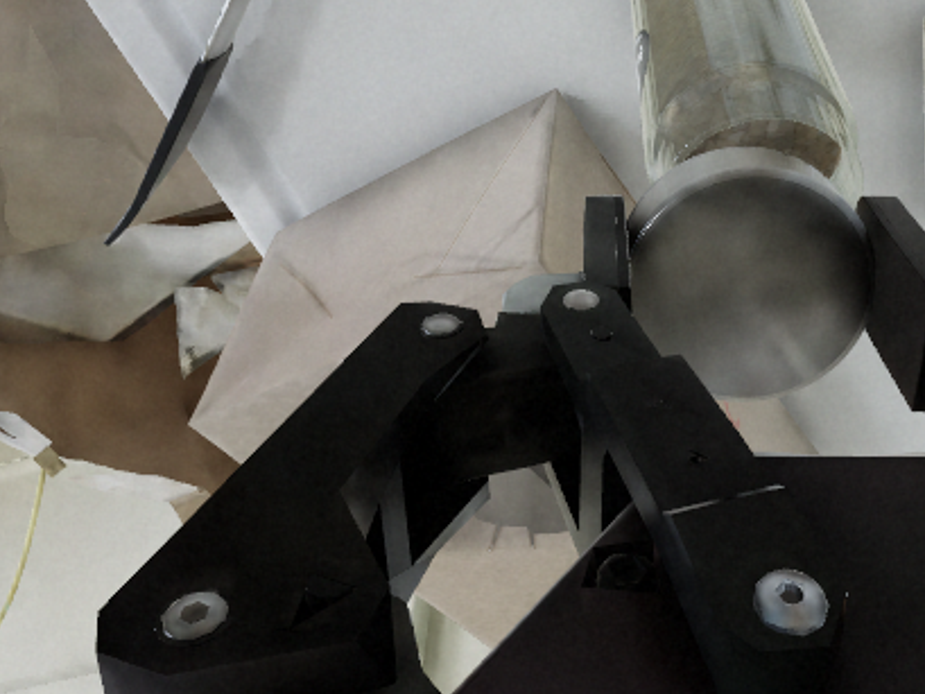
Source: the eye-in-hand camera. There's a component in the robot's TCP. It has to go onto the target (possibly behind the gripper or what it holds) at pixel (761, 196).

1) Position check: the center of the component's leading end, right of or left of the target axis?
Left
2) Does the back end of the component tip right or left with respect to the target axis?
Right
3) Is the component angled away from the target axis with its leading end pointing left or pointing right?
Left
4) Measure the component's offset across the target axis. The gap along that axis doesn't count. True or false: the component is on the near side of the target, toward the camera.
False
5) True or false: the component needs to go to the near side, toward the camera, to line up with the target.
True
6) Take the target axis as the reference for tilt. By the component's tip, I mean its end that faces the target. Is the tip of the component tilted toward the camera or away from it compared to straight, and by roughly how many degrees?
Away from the camera, 19°
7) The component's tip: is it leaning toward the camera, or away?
away
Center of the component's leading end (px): (738, 262)
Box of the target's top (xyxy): [659, 111, 863, 270]
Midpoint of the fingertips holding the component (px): (735, 241)
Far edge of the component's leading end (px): (766, 365)
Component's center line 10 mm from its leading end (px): (747, 284)
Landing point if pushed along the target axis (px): (730, 221)
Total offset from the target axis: 8.3 mm
